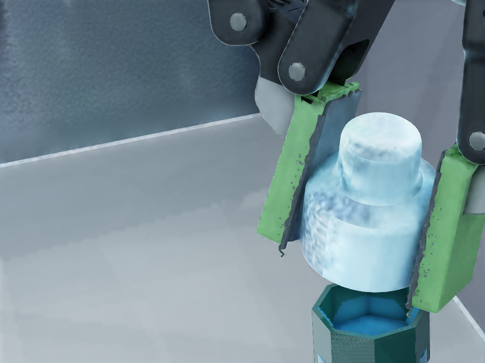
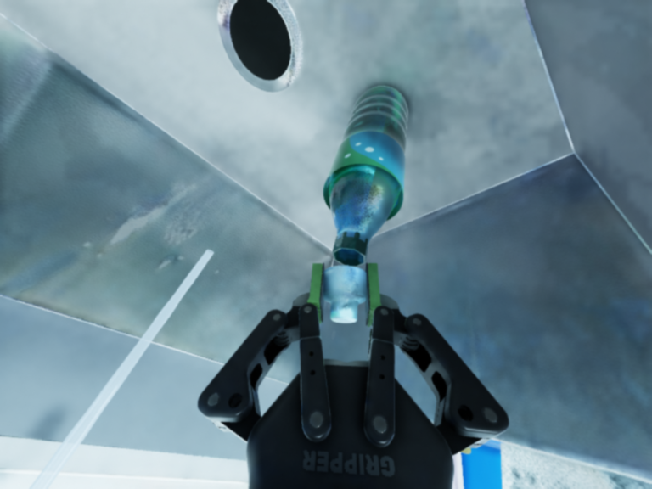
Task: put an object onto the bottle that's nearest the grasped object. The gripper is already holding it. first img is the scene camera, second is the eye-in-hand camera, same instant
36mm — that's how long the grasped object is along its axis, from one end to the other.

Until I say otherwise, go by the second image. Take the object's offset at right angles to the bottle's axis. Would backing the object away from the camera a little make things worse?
No

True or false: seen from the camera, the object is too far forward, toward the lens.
True

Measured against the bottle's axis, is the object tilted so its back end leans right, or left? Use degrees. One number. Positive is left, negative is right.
-10

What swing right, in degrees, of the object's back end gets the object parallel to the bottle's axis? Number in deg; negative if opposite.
-10

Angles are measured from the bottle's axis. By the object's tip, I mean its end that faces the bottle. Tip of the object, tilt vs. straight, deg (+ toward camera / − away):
5°
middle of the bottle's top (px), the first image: (370, 305)
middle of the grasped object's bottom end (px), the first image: (369, 247)
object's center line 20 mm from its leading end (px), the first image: (376, 185)
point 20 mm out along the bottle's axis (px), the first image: (367, 238)
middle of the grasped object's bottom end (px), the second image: (344, 273)
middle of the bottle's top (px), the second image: (348, 257)
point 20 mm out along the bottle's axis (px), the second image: (344, 278)
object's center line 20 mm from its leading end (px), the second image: (344, 298)
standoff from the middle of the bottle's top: 16.3 mm
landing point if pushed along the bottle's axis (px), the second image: (348, 256)
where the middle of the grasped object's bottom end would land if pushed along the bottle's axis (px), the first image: (371, 302)

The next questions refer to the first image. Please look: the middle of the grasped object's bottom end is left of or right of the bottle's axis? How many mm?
0.4 mm right
